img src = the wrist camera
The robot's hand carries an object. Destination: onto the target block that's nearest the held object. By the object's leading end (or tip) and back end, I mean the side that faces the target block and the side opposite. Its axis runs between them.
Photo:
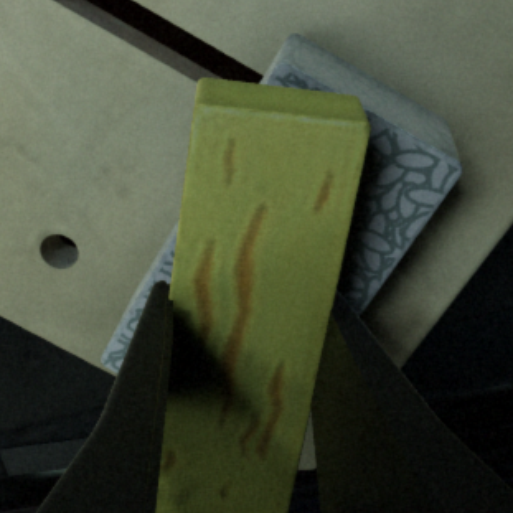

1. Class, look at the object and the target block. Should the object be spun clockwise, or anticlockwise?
clockwise

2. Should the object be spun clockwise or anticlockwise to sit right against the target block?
clockwise

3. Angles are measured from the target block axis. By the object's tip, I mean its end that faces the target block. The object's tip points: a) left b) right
a

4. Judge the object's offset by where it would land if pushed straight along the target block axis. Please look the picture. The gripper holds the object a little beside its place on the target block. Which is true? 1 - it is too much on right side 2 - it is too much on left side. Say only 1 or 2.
2

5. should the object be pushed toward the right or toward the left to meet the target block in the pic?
toward the right
